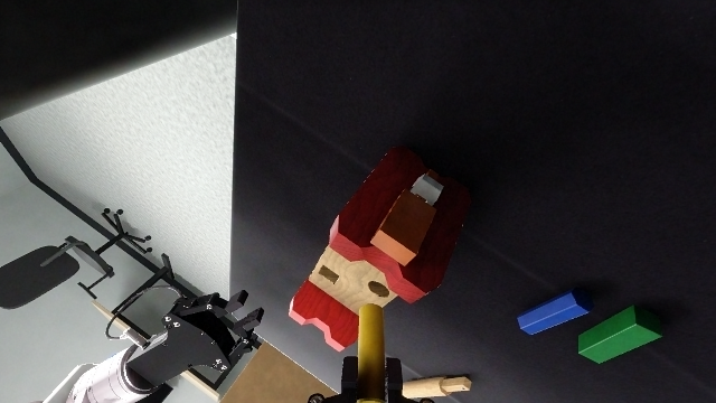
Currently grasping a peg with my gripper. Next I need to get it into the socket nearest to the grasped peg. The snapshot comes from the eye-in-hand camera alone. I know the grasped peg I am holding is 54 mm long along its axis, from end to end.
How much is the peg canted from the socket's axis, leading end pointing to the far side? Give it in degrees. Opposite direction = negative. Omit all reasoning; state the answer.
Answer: +6
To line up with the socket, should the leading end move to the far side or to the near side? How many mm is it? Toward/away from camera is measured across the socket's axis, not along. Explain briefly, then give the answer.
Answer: Leading end at [371, 309], socket at [378, 289]
Gap along the axis ≈ 16.4 mm
Pushed straight in, it lands at [381, 289]
Its miss has a component of 1.7 px to the near side
Scale that way ≈ 0.73 px/mm
Offset = 1.7 / 0.73 = 2.3 mm
=> far side, 2.3 mm
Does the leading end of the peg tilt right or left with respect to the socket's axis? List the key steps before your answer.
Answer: Leading end at [371, 309]
50 mm back along its center line: [370, 396]
If it were straight, that would be at [332, 385]
The difference has a component of 39.8 px right
At about 1.92 px/mm, that's 39.8 / 1.92 = 20.7 mm
Its back end leans asin(20.7 / 50) = 24° that way, so its leading end points left
=> left
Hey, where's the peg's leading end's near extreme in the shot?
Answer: [374, 303]
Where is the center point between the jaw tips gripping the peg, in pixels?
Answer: [371, 372]
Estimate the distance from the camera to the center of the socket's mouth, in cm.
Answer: 22.5 cm
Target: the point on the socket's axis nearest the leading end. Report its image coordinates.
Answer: [368, 309]
